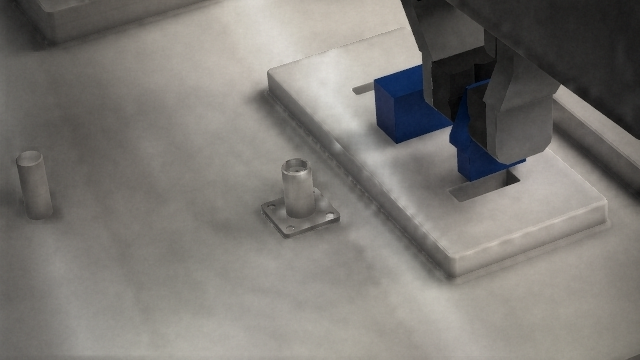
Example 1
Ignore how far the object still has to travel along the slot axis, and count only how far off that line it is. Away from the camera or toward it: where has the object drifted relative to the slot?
Away from it
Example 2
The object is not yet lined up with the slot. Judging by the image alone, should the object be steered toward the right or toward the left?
Toward the left
